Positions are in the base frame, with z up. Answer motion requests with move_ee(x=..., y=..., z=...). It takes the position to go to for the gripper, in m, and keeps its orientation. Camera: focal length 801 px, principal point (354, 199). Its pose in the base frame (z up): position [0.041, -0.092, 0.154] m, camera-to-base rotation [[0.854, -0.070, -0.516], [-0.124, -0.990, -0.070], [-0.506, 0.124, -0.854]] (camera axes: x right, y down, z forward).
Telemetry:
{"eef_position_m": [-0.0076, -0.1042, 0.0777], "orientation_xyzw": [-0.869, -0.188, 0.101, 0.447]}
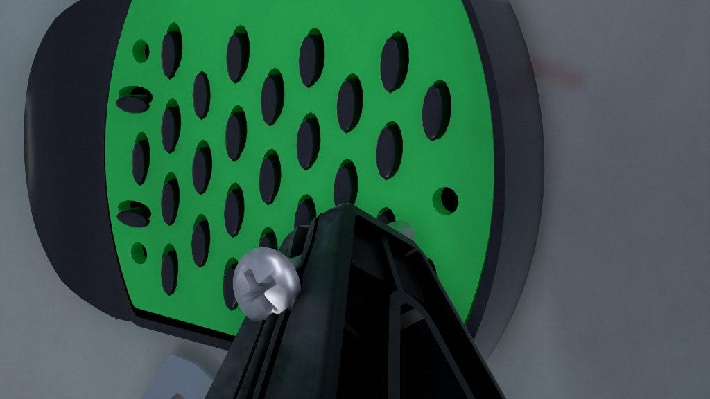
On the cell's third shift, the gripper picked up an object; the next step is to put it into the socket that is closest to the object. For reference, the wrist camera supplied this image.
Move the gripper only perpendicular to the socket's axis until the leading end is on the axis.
move_ee(x=-0.0099, y=-0.1021, z=0.0777)
